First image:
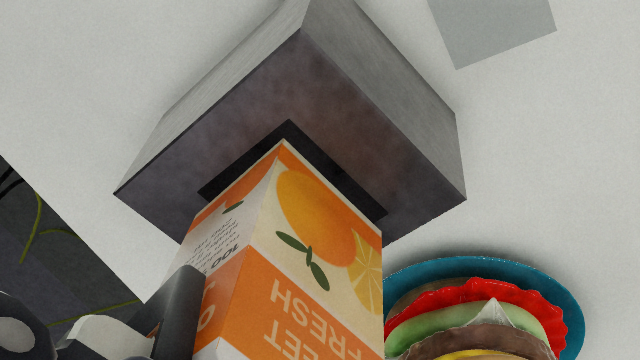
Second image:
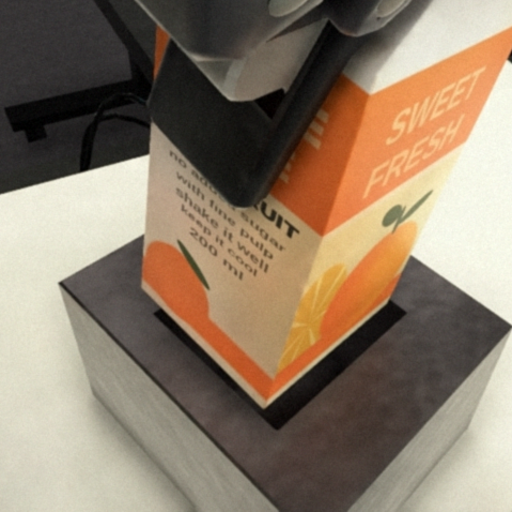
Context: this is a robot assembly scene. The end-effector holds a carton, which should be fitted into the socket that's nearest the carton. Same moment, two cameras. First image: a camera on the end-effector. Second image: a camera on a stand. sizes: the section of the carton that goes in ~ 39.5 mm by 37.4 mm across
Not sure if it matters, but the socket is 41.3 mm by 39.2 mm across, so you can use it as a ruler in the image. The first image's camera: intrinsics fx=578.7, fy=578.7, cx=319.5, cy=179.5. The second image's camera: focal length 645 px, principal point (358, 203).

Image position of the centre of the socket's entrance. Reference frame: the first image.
(291, 202)
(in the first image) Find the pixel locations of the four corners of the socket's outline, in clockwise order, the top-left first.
(195, 191), (288, 118), (389, 213), (294, 271)
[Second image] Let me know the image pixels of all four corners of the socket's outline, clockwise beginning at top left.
(152, 313), (288, 223), (407, 312), (276, 432)
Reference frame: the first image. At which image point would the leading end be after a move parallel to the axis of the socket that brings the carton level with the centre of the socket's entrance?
(290, 210)
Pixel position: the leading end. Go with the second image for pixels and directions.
(270, 295)
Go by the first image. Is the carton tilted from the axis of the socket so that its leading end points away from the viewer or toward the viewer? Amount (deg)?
away, 8°
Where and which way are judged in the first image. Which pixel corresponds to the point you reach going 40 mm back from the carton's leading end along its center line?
(263, 321)
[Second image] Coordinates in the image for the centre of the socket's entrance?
(283, 313)
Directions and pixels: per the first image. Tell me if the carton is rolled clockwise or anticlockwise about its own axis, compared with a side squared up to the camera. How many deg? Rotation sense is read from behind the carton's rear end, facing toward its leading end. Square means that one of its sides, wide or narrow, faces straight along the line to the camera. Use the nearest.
clockwise, 33°
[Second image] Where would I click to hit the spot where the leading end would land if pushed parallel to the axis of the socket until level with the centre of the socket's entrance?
(269, 311)
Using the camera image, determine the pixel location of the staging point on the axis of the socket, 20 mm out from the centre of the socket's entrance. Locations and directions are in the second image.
(286, 252)
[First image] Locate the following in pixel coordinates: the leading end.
(287, 223)
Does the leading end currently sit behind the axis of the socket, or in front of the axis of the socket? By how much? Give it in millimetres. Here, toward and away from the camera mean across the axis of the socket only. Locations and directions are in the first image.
behind, 3.1 mm
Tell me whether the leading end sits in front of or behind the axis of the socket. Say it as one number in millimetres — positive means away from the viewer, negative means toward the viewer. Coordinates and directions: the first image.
3.1
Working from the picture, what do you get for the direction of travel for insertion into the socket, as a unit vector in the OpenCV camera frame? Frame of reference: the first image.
[0.11, -0.60, 0.79]
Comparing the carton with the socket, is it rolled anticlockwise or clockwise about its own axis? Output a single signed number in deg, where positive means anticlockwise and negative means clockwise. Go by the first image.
1
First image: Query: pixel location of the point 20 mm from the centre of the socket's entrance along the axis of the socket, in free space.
(280, 250)
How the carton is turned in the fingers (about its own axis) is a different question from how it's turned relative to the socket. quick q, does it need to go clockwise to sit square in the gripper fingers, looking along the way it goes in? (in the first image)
no
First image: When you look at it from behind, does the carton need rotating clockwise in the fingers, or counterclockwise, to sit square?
counterclockwise
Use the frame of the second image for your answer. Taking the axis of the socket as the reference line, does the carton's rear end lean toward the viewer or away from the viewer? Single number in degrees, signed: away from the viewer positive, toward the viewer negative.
-1
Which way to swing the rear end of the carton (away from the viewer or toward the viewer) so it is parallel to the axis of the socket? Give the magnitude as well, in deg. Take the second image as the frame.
away, 1°
